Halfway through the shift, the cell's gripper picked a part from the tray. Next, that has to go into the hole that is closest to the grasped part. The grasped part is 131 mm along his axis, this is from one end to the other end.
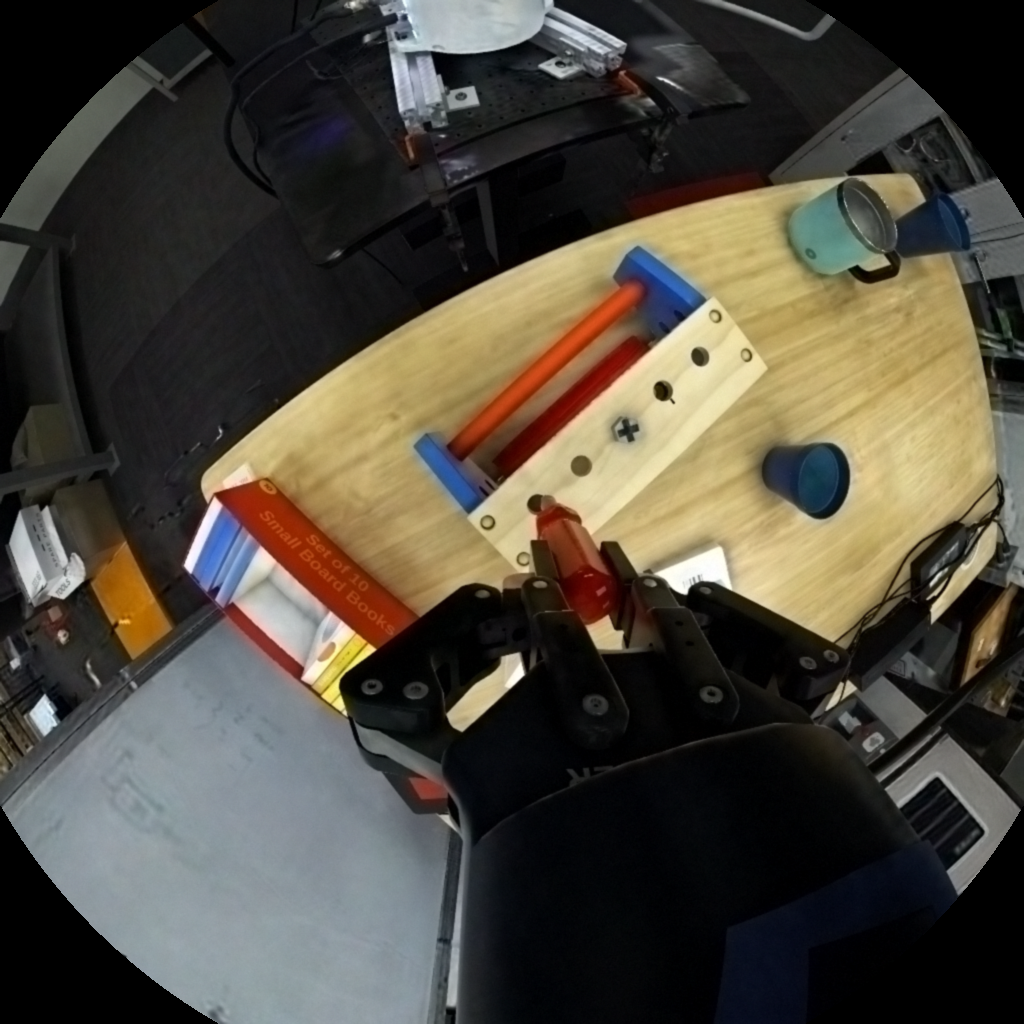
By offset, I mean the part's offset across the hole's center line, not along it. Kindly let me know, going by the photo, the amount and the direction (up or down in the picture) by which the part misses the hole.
Up, 8 mm
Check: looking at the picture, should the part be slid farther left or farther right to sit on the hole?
Farther left
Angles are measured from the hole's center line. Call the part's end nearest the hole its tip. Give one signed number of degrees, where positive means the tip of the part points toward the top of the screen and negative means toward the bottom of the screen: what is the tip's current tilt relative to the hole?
5.0
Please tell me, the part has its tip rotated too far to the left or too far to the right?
Too far to the left.
